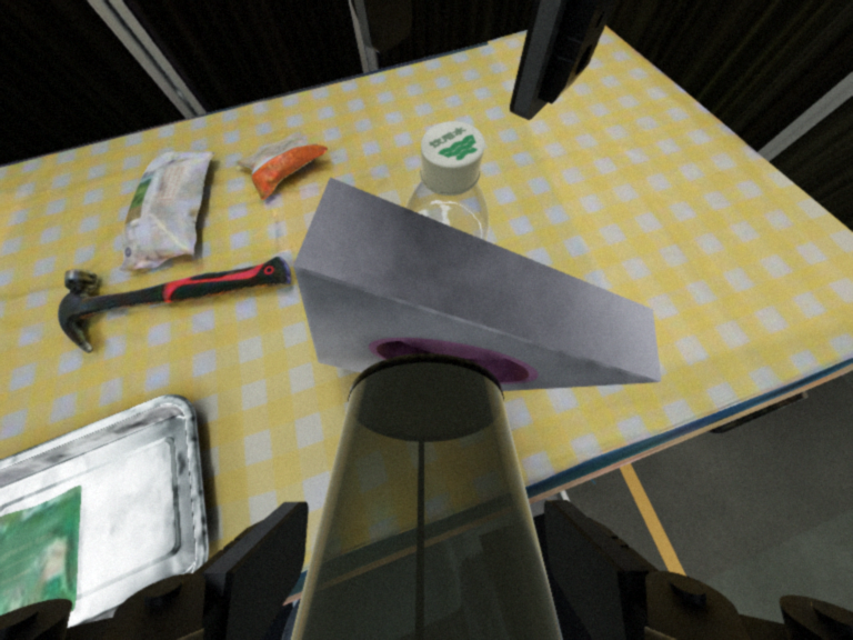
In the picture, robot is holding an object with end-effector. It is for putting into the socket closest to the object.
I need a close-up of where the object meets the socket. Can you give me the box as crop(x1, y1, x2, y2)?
crop(240, 180, 700, 640)
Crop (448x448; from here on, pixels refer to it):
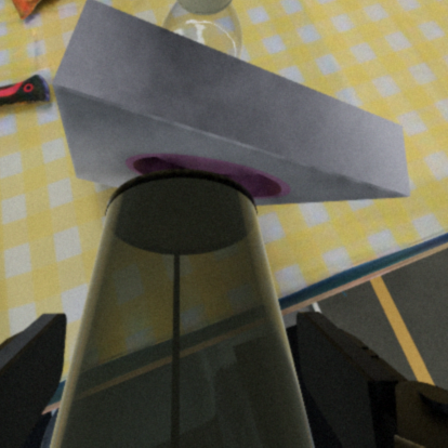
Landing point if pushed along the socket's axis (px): x=188, y=178
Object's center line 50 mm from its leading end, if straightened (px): x=162, y=318

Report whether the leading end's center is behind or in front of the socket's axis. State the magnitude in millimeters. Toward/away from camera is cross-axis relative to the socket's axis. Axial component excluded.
Hard to tell from this view: somewhere between 2.0 mm in front and 12.0 mm behind. A closer look or another angle would help.
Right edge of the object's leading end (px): x=253, y=217
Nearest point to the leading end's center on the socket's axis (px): x=198, y=218
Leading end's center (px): x=181, y=215
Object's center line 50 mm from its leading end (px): x=181, y=322
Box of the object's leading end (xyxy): [107, 168, 255, 247]
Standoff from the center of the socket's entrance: 21.6 mm
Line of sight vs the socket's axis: 78°

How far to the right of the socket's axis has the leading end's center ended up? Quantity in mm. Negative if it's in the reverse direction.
-9.6

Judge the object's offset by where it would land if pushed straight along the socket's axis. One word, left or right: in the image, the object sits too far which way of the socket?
left

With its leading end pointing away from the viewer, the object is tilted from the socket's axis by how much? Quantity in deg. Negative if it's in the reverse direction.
27
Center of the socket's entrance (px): x=204, y=180
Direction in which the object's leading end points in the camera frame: [0.00, -0.68, 0.73]
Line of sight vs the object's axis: 60°
